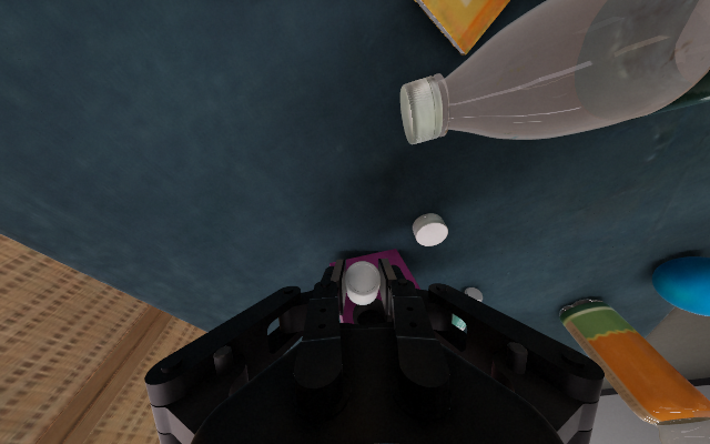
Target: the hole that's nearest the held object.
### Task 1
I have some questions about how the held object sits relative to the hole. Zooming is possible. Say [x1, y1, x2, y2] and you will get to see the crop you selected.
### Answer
[290, 250, 410, 370]
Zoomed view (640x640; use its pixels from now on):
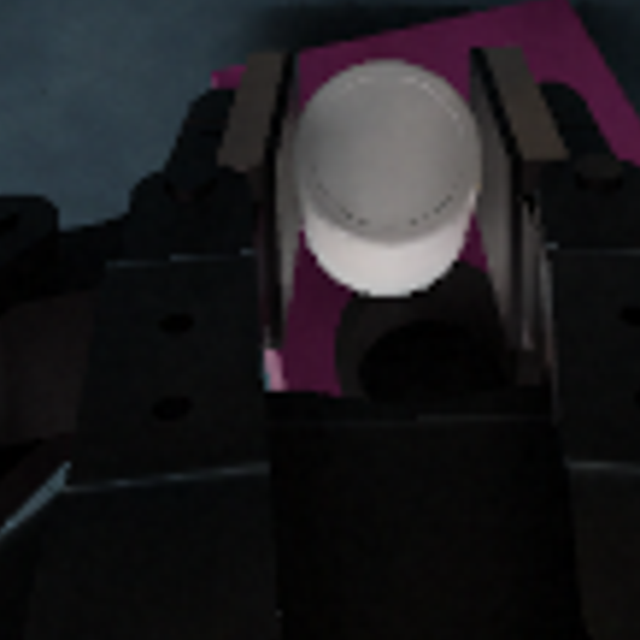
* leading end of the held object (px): (385, 207)
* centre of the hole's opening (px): (435, 350)
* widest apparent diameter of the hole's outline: 170 px
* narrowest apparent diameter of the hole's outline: 159 px
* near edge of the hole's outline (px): (433, 436)
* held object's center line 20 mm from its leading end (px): (387, 161)
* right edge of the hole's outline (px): (519, 357)
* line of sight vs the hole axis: 27°
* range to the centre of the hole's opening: 18.7 cm
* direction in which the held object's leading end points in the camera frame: [0.02, 0.57, 0.82]
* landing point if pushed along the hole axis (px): (383, 292)
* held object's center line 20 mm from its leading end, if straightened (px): (387, 121)
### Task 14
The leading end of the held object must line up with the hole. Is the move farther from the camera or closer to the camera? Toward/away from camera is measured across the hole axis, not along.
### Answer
closer
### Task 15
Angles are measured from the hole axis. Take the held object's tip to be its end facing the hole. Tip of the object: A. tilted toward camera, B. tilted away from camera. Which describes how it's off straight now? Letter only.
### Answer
B
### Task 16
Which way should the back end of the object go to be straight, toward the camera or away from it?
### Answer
Away from the camera, by 17°.
